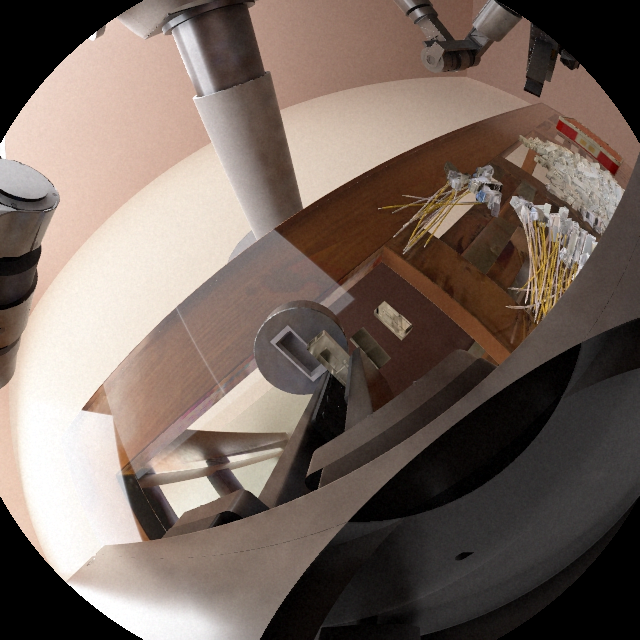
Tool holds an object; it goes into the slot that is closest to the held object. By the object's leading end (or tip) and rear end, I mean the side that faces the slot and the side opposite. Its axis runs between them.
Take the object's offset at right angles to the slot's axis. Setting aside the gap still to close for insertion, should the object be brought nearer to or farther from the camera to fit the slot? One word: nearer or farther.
farther
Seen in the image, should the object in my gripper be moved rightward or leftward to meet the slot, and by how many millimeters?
Leftward, 18.1 mm
